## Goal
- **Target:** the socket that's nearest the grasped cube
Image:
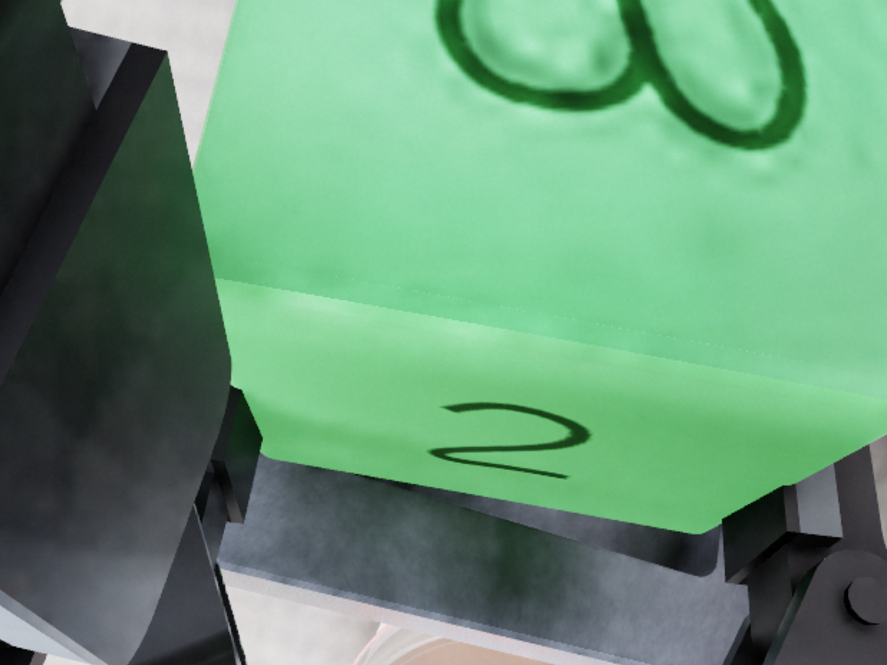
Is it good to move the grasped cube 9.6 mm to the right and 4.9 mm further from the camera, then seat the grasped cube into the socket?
No. Roll the grasped cube 6° clockwise, as seen from its back end. Then make that move, and guide it straight in.
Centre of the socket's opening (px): [547, 322]
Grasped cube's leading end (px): [502, 285]
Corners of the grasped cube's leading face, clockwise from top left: [329, 76], [708, 128], [708, 535], [250, 479]
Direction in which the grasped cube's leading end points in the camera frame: [-0.09, 0.40, 0.91]
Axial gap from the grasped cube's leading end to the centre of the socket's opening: 20.2 mm
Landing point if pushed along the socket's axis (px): [490, 327]
